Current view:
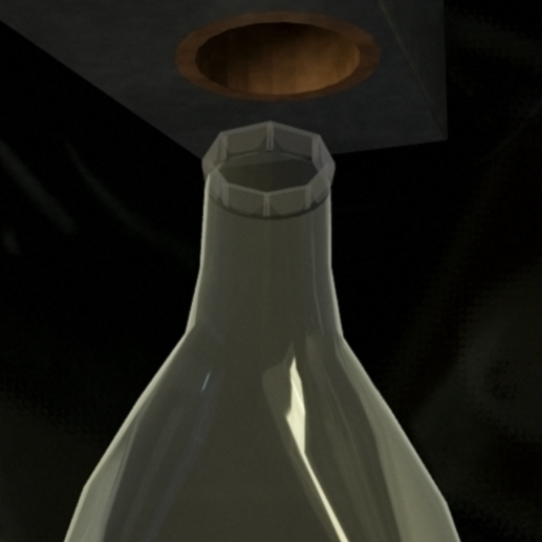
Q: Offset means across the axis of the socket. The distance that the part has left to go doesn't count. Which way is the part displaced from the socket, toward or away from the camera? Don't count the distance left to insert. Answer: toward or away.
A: away
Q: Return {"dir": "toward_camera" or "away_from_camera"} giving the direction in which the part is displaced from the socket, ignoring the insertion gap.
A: {"dir": "away_from_camera"}
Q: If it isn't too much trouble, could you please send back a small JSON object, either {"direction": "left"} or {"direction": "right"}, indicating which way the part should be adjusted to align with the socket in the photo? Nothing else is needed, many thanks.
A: {"direction": "right"}
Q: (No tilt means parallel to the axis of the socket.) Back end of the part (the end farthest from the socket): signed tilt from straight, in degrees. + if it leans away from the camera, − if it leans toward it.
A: -16°
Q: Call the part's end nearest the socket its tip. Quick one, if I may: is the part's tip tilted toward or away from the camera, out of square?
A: Away
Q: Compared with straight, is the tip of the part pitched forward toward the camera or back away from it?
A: The tip is pitched back away from the camera.
